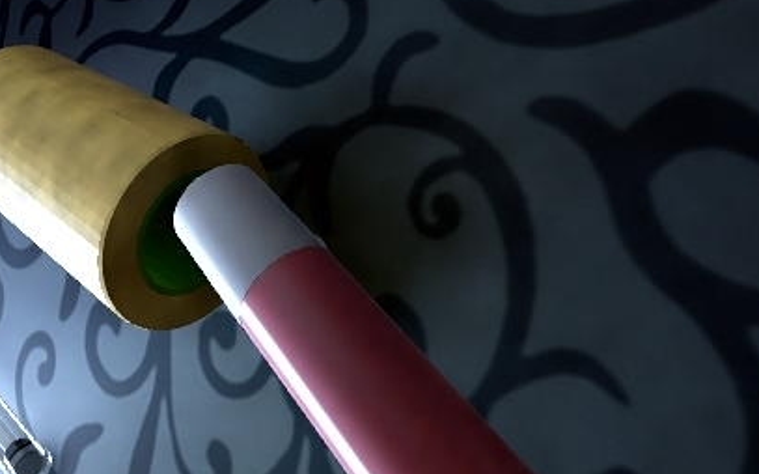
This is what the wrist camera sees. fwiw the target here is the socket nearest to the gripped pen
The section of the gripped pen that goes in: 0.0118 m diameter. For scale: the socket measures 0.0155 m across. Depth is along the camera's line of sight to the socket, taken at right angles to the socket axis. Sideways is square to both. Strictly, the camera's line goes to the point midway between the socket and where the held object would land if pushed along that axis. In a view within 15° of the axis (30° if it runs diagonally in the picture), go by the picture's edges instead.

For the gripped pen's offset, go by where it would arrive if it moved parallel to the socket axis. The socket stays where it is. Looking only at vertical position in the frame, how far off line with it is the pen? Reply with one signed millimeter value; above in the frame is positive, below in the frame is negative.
+4.7 mm
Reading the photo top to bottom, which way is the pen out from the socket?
Toward the top
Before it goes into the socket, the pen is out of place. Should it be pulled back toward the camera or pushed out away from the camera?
Pushed out
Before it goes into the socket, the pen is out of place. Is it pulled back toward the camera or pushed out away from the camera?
Pulled back
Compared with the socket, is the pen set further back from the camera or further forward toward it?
Further forward
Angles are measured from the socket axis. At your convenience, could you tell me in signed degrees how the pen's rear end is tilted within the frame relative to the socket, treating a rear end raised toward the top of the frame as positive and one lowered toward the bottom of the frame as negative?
-15.1°
